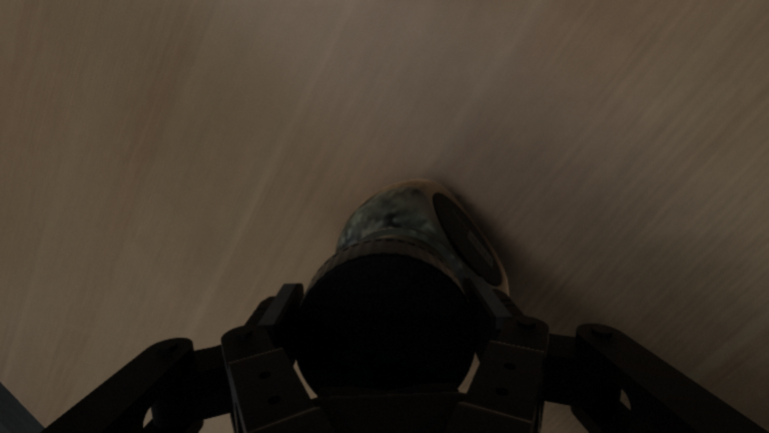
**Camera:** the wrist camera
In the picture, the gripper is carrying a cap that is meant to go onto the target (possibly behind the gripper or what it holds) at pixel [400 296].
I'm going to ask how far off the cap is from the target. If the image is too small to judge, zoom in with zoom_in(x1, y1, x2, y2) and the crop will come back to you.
zoom_in(230, 133, 530, 433)
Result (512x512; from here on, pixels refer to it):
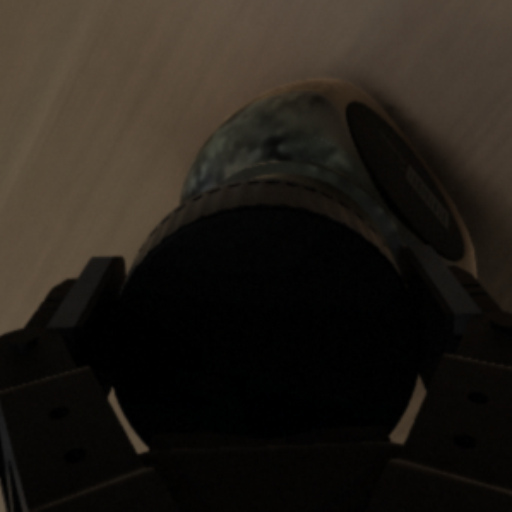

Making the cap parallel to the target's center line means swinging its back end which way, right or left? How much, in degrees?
Left, 20°

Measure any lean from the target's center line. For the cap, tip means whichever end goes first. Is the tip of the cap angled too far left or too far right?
Too far left

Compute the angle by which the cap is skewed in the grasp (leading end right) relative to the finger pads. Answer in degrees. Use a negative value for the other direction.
0

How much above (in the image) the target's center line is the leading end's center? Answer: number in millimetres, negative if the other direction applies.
0
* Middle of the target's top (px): (290, 278)
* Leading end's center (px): (263, 313)
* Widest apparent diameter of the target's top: 243 px
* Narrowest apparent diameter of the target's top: 214 px
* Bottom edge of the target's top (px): (290, 387)
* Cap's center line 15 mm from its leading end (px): (265, 344)
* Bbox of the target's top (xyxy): [182, 162, 412, 388]
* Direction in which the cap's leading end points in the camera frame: [-0.02, -0.18, 0.98]
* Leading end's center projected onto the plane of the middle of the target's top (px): (290, 277)
